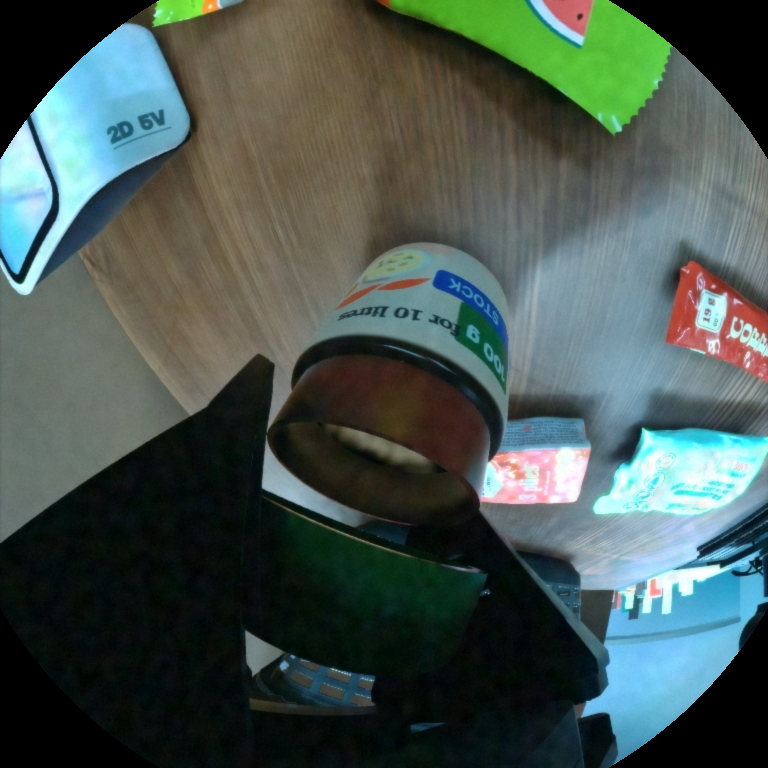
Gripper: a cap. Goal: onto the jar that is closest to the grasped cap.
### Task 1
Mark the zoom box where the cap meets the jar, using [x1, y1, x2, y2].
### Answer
[210, 190, 670, 650]
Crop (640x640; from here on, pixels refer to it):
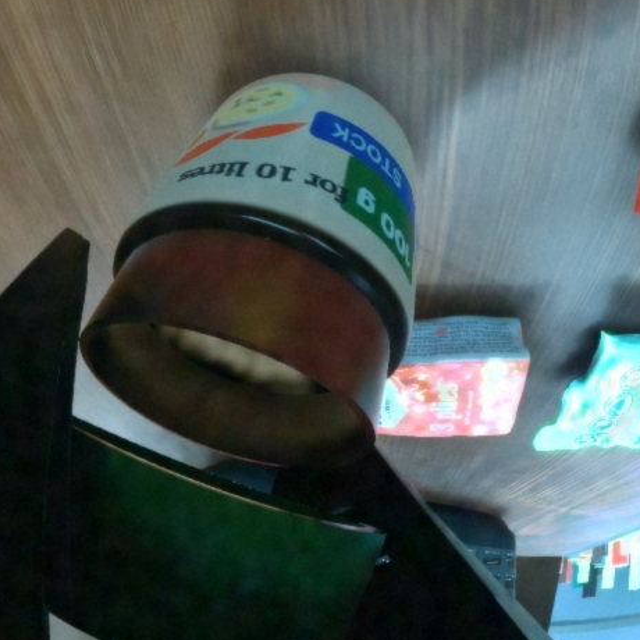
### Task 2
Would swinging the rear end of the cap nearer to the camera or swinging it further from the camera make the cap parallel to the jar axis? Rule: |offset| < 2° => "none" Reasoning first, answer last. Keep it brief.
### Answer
If it were straight, the cap would be seen about 79° from end-on
It's seen about 92° from end-on
Its rear end leans 92 - 79 = 13° further from the camera, so its leading end points nearer to the camera
Answer: Nearer
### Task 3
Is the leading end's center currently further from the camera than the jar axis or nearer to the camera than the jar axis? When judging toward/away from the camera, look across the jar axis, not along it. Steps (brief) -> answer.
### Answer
Leading end at [194, 471], jar at [218, 412]
Gap along the axis ≈ 13.0 mm
Pushed straight on, it lands at [219, 406]
Its miss has a component of 5.1 px nearer to the camera
Scale that way ≈ 1.78 px/mm
Offset = 5.1 / 1.78 = 2.9 mm
Answer: Nearer
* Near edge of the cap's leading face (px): [189, 480]
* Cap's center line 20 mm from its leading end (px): [153, 571]
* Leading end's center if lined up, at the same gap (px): [194, 474]
